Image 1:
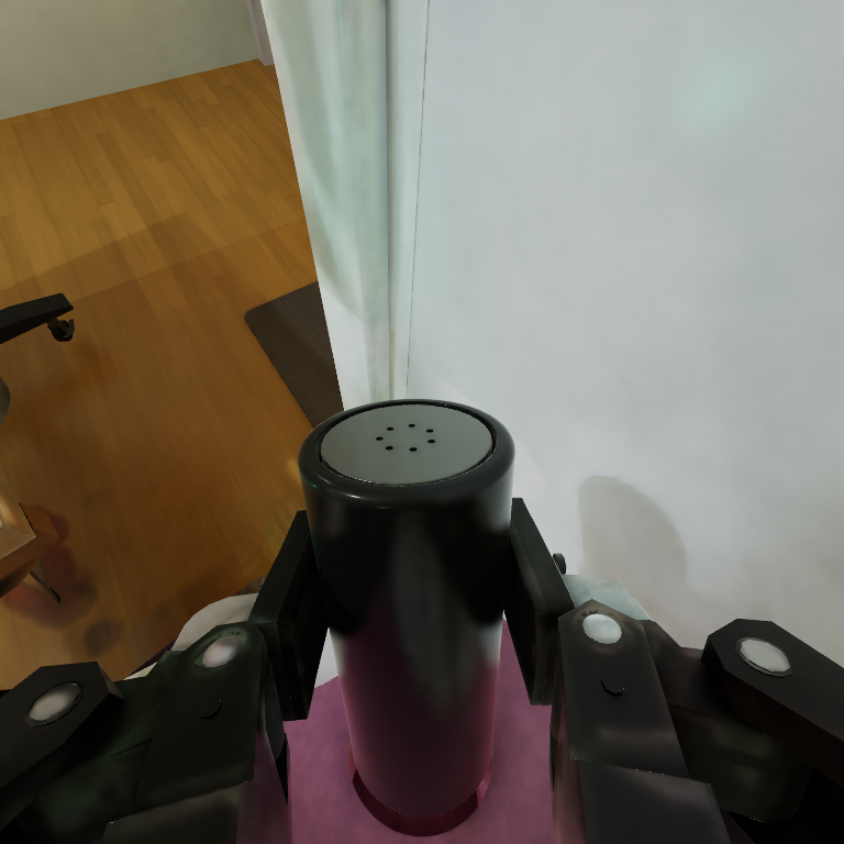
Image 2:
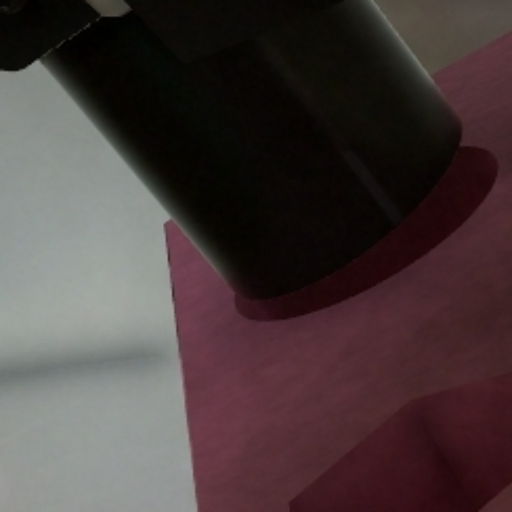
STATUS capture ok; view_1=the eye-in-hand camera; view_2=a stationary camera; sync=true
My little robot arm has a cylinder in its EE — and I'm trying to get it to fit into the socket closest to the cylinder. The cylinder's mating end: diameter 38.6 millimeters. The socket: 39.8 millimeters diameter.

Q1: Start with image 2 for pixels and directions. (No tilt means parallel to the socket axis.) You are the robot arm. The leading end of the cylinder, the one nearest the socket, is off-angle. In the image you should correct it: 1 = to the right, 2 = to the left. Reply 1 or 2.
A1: 2
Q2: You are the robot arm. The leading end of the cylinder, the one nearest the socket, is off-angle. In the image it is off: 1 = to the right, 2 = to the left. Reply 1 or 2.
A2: 1
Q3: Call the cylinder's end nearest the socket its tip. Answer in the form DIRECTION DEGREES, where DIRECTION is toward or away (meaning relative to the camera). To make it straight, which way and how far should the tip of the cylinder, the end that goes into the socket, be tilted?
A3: toward 2
